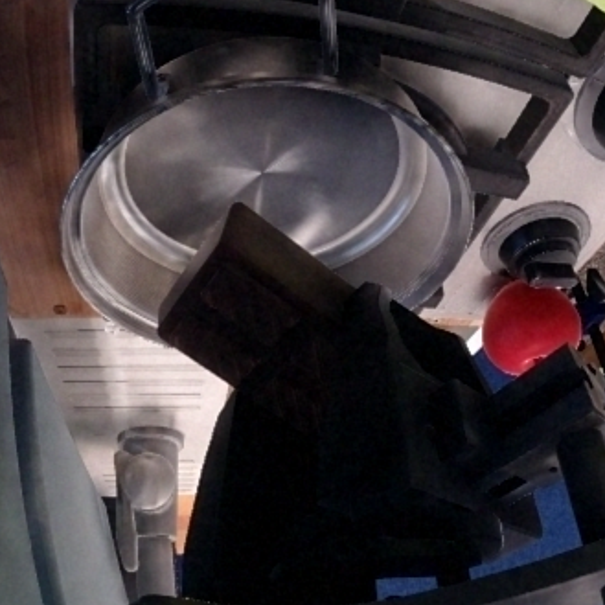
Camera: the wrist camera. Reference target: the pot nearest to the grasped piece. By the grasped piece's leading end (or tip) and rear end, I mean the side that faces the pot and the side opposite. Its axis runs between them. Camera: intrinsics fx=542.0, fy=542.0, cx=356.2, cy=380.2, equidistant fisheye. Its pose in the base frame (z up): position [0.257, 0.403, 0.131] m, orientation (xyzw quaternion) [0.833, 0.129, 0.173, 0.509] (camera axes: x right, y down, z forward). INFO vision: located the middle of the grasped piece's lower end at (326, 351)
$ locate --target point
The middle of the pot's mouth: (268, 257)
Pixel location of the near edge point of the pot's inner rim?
(242, 85)
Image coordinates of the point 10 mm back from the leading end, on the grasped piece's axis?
(318, 382)
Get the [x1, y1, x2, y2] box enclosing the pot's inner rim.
[65, 83, 466, 356]
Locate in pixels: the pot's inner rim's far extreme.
(285, 353)
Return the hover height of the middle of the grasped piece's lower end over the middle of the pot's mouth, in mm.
26.9 mm
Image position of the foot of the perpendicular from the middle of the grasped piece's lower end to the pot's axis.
(278, 356)
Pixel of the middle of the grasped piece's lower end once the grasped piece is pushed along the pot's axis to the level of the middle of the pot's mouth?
(311, 253)
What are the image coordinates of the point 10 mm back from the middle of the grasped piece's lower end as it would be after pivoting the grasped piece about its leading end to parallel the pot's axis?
(332, 394)
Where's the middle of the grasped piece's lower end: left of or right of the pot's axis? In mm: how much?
Right, 10.2 mm
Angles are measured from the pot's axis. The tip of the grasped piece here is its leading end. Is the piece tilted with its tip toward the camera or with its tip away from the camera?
It's tilted 24.4° with its tip away from the camera.
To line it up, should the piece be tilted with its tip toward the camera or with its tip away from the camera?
Tilt it 24.4° with its tip toward the camera.
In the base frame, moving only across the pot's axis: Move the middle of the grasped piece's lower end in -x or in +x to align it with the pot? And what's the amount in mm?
-x, 9.7 mm
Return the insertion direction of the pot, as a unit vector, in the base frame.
[0.00, 0.00, -1.00]
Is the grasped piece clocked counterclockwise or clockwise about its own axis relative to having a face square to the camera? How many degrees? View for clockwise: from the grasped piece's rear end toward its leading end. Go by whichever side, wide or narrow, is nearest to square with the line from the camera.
Clockwise, 27.3°
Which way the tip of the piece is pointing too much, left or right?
It points too much to the right.
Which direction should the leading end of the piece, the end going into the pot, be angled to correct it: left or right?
left
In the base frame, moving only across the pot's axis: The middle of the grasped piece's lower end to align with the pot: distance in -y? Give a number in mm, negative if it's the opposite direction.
+3.2
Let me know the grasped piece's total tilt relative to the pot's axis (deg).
28.4°
